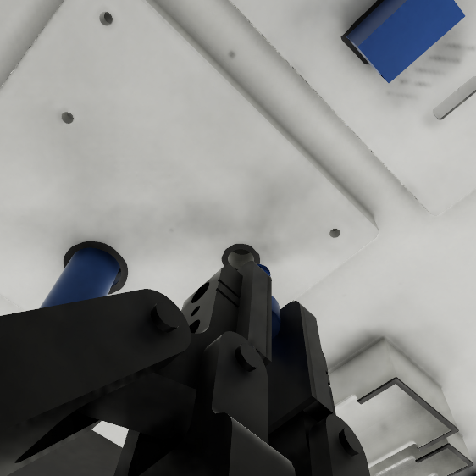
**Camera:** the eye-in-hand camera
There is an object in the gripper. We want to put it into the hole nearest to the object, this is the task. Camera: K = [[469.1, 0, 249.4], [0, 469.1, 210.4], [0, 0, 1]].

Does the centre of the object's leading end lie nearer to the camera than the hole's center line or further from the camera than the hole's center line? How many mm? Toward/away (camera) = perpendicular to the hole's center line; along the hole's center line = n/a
Further, 0.2 mm
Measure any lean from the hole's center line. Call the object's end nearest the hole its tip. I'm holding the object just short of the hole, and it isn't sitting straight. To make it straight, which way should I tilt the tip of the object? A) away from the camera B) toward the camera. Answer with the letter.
B
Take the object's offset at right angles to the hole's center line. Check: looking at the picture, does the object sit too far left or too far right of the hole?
Too far right
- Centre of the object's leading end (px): [258, 274]
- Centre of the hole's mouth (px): [240, 260]
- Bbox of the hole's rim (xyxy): [227, 249, 254, 271]
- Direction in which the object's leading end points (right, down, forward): [0.02, -0.37, 0.93]
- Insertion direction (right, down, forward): [0.02, -0.47, 0.88]
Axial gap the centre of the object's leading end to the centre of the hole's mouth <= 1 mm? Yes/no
No
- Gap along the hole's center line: 6.9 mm
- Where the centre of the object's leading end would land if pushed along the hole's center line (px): [258, 261]
